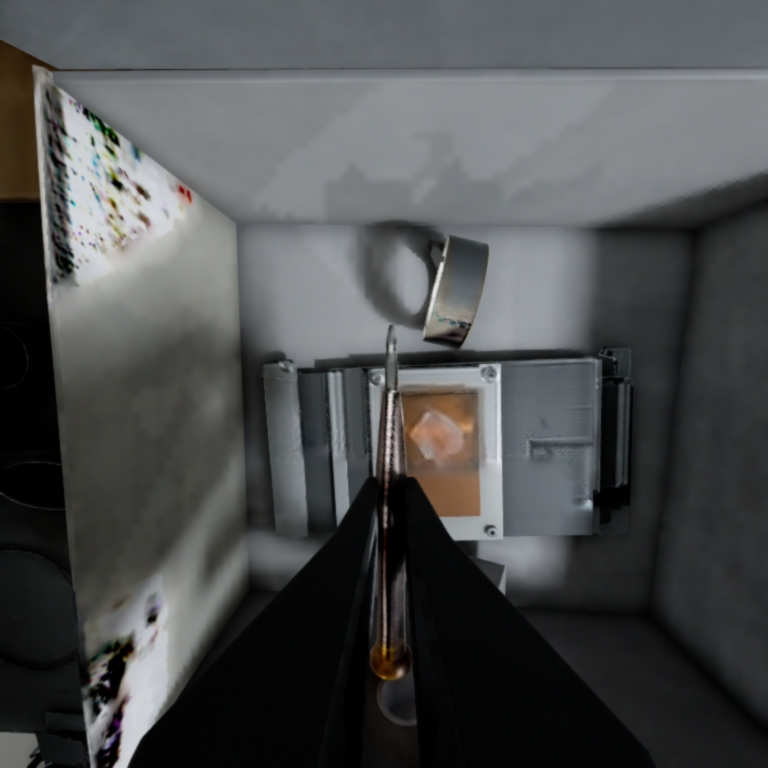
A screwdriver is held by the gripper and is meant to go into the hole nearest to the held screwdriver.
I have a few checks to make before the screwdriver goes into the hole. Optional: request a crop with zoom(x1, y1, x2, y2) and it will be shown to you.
zoom(230, 518, 480, 768)
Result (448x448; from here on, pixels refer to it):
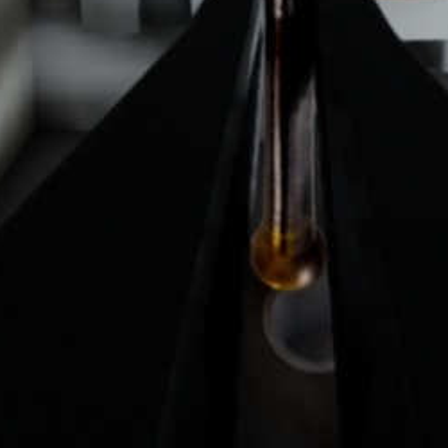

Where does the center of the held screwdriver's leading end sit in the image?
[288, 261]

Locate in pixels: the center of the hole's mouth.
[315, 315]

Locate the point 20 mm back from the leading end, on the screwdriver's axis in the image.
[288, 157]

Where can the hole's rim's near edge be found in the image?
[316, 362]

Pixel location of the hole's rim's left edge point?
[271, 313]

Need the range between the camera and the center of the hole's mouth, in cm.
14.4 cm

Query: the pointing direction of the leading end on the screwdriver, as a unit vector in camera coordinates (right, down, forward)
[0.00, 1.00, 0.10]

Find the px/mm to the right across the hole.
5.8

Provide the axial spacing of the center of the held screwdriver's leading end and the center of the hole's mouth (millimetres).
5.8

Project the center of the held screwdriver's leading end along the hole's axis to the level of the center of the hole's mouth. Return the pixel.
[288, 291]

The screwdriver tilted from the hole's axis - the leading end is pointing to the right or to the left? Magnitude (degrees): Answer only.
0°

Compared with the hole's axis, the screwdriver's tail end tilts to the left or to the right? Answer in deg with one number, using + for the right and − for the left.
0

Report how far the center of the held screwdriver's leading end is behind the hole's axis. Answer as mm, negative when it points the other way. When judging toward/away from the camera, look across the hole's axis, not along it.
4.2

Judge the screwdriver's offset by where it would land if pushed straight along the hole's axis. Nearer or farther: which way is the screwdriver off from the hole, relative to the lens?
Farther

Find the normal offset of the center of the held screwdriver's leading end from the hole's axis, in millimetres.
6.3
